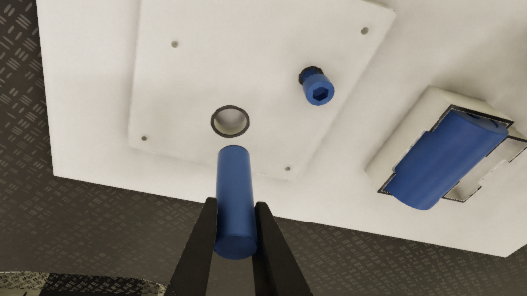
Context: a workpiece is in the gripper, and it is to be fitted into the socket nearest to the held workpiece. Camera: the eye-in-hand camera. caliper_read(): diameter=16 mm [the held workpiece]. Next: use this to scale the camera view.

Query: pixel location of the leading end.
(233, 156)

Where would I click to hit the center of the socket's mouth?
(229, 122)

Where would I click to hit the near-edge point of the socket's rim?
(229, 108)

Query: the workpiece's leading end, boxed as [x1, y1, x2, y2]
[217, 144, 249, 168]

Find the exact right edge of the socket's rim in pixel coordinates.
(246, 122)

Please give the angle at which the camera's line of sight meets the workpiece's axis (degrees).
42°

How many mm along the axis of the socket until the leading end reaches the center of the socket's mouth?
24.3 mm

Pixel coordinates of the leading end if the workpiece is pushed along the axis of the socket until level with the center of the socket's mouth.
(232, 128)

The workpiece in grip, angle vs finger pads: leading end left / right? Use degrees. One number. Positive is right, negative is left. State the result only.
1

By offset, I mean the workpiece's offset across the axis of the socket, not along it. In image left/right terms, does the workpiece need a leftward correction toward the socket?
Yes

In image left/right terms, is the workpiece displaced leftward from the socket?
No

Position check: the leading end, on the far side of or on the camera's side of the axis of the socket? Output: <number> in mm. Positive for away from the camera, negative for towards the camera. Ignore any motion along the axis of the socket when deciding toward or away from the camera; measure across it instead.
3.7

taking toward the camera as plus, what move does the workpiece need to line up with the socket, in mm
+3.7 mm
